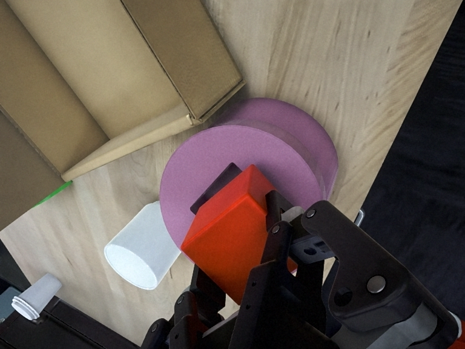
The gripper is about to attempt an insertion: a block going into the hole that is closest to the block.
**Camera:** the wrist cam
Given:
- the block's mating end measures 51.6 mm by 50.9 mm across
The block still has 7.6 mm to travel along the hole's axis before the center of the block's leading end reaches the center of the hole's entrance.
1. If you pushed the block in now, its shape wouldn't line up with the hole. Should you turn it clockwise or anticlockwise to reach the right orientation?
Turn it anticlockwise.

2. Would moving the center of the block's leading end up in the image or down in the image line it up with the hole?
Down

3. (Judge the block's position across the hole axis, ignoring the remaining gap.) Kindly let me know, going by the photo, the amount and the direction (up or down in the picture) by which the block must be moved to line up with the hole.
Down, 4 mm

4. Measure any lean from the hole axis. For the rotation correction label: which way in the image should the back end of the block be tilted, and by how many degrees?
Left, 11°

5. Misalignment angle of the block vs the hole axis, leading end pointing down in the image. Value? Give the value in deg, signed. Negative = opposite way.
-1

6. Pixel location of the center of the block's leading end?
[249, 212]

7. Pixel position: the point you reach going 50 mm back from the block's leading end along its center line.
[243, 251]

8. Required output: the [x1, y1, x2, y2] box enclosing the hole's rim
[188, 161, 286, 256]

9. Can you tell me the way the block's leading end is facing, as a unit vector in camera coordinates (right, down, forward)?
[0.11, -0.32, 0.94]

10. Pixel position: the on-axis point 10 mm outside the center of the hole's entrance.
[231, 216]
